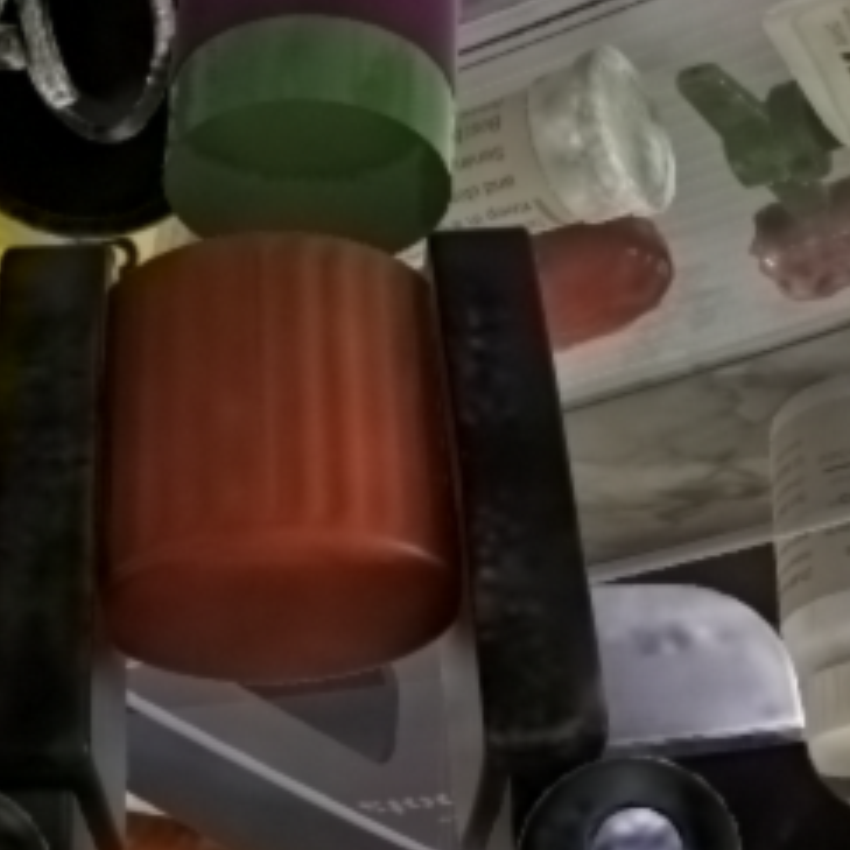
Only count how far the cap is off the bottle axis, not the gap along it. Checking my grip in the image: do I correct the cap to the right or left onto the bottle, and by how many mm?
Right, 2.0 mm

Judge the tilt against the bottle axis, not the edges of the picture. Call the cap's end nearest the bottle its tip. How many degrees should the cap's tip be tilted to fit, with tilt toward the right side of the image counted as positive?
5°

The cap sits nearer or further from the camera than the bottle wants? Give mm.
Further, 1.6 mm.
